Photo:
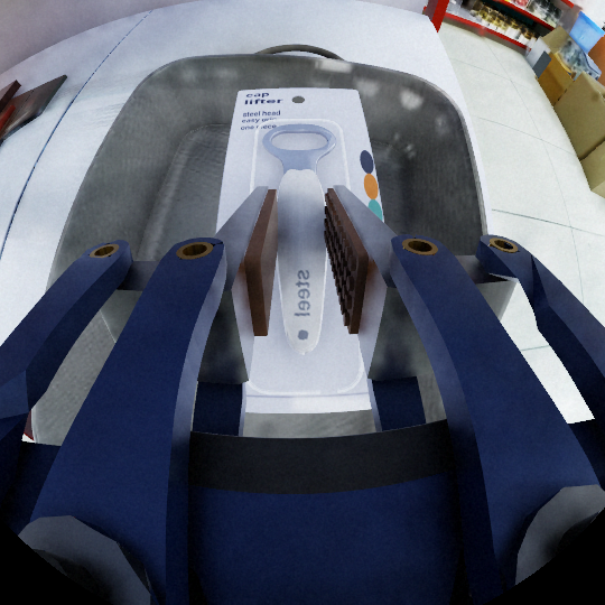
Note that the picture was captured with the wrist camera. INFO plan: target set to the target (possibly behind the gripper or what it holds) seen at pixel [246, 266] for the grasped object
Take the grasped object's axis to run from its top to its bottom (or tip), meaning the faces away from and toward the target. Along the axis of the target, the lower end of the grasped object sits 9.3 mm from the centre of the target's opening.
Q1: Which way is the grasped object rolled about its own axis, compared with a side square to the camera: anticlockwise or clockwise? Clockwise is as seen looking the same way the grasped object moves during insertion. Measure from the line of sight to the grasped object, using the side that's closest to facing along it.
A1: anticlockwise

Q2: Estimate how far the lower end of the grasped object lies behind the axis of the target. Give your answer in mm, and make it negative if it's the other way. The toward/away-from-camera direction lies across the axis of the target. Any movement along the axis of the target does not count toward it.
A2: 16.8

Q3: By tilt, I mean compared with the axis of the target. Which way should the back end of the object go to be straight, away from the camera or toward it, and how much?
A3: Toward the camera, 2 degrees.

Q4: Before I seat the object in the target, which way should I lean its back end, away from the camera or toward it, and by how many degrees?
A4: Toward the camera, by 2 degrees.
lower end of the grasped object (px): (300, 208)
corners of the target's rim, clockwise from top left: (157, 62), (450, 87), (430, 562), (38, 469)
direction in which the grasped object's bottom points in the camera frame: [0.00, 0.35, 0.94]
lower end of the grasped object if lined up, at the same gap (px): (242, 260)
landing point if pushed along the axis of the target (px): (300, 217)
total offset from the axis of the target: 32.3 mm
